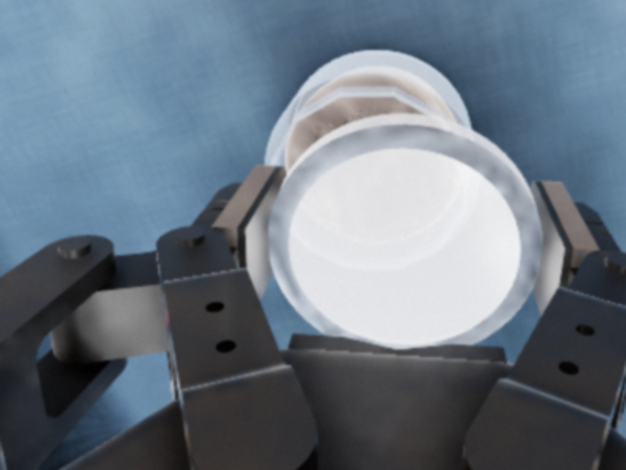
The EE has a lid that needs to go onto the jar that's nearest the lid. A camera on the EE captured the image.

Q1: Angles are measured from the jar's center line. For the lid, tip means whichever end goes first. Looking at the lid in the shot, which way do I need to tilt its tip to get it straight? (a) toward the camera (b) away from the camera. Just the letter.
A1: b

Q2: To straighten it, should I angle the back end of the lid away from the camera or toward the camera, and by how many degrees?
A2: Toward the camera, 2 degrees

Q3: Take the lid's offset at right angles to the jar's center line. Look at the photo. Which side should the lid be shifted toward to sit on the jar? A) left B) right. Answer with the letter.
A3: A

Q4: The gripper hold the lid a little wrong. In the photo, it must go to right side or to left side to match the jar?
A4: Left side
